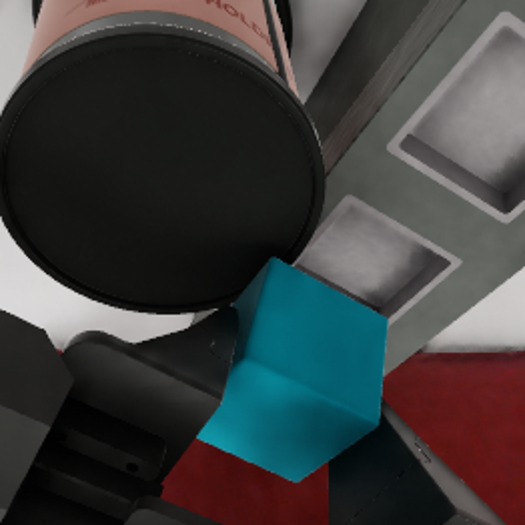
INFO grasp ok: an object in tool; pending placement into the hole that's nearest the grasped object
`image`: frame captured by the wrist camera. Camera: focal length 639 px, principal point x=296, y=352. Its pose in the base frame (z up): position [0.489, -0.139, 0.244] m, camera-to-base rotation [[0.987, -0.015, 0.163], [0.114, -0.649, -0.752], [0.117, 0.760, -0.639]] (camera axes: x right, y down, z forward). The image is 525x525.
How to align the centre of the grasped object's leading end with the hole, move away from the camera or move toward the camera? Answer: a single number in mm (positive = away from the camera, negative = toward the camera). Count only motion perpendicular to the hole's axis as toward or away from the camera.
5
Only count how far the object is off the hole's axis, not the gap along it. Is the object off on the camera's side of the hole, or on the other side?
the camera's side
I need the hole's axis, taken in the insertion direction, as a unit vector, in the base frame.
[0.30, 0.00, -0.96]
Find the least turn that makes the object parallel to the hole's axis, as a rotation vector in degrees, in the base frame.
[0, 0, 0]
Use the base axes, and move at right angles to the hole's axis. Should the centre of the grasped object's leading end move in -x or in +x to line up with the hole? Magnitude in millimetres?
+x, 18 mm
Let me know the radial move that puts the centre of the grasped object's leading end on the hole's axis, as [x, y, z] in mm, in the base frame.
[17.8, -5.3, 5.5]
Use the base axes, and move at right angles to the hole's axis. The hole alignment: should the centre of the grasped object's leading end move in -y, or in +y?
-y
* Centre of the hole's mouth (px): x=364, y=271
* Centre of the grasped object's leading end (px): x=296, y=324
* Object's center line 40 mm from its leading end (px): x=269, y=427
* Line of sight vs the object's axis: 46.2°
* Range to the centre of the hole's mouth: 23.2 cm
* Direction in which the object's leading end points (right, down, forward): [0.18, -0.73, 0.66]
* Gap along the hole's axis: 38 mm
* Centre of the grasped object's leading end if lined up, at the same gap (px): x=351, y=348
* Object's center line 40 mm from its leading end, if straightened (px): x=269, y=427
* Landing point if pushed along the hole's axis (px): x=315, y=249
